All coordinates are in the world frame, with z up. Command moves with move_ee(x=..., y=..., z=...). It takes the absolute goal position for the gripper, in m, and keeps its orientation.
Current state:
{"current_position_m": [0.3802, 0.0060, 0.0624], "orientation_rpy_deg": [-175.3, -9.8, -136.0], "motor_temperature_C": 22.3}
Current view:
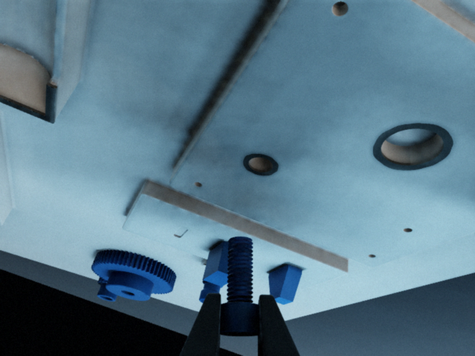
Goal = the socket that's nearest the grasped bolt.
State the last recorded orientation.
[-175.3, -9.8, -136.0]
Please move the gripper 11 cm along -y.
move_ee(x=0.3802, y=-0.1040, z=0.0624)
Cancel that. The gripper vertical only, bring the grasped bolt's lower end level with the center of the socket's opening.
move_ee(x=0.3802, y=0.0060, z=0.0332)
